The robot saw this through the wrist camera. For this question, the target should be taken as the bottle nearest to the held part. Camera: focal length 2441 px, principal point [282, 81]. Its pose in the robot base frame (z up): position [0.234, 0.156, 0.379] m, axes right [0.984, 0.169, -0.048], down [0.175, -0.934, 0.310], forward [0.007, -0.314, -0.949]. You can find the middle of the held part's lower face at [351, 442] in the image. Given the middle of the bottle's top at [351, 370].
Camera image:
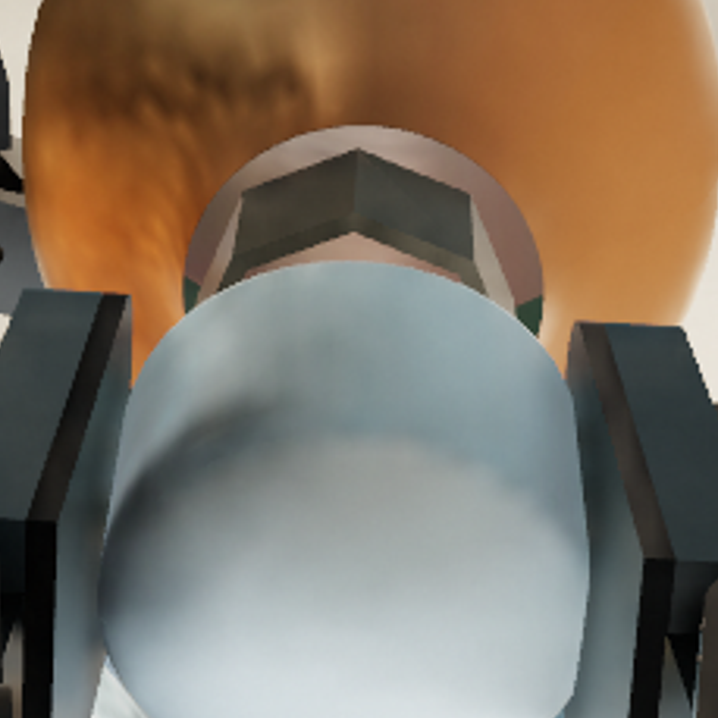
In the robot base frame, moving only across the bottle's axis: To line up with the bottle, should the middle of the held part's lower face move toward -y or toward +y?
-y

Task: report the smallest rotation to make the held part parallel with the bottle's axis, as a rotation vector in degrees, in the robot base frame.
[-12, -2, 0]

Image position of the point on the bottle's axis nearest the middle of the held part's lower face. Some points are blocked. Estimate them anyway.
[345, 490]

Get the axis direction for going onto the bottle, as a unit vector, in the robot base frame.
[0.00, 0.00, -1.00]

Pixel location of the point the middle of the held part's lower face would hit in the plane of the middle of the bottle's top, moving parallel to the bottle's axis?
[356, 325]

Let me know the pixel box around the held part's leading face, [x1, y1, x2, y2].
[123, 252, 581, 614]

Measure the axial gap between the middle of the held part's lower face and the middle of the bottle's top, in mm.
18.6 mm

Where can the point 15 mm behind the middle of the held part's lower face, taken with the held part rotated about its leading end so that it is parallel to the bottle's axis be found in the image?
[345, 557]

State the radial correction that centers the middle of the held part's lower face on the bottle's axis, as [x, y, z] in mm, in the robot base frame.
[0.3, -3.5, 0.0]

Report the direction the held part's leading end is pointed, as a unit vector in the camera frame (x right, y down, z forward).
[0.04, -0.50, 0.86]

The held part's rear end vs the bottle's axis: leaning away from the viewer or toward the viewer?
Away

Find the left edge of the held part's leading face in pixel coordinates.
[123, 431]

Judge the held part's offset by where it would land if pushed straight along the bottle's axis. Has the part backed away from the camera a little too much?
No

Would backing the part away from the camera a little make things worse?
No

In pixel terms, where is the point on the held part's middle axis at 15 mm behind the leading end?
[346, 601]

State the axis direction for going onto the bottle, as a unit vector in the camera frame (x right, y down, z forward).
[0.05, -0.31, 0.95]
